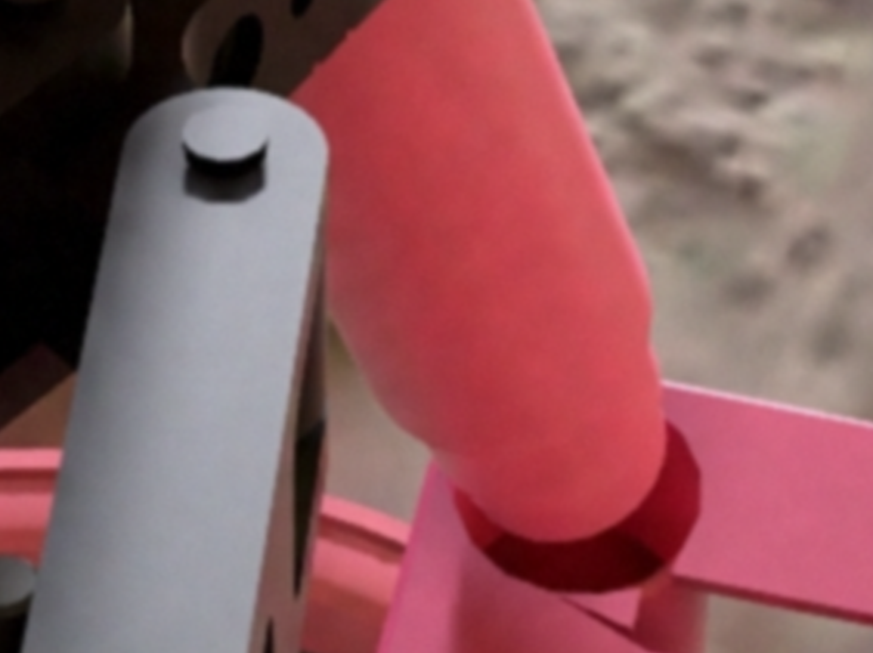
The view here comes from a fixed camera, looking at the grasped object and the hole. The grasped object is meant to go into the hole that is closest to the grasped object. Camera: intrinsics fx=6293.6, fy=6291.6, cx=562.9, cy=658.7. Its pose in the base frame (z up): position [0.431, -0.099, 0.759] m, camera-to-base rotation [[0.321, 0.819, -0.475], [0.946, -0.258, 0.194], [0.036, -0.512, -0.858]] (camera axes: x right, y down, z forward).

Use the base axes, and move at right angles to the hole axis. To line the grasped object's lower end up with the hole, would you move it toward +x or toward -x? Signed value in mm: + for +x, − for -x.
1.4
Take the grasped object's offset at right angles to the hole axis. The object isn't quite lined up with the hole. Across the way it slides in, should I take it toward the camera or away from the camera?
toward
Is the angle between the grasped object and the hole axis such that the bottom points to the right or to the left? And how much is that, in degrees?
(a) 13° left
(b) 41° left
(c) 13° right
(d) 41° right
c
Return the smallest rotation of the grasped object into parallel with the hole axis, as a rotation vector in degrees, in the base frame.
[-15, -3, 0]
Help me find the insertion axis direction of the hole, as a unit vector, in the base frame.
[0.00, 0.00, -1.00]
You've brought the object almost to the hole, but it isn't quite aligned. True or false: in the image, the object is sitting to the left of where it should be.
True
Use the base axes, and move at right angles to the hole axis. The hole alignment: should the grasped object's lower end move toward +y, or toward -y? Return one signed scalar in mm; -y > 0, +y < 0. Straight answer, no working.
-1.1
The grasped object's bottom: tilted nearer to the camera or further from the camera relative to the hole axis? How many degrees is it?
9° further
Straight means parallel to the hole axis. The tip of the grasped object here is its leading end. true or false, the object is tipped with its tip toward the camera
false
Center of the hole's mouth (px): (577, 489)
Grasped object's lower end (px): (563, 445)
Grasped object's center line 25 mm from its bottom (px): (502, 319)
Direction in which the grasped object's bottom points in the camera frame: [0.20, 0.38, 0.90]
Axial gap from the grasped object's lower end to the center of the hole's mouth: 5.5 mm
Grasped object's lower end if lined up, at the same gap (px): (580, 455)
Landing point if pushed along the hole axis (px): (560, 480)
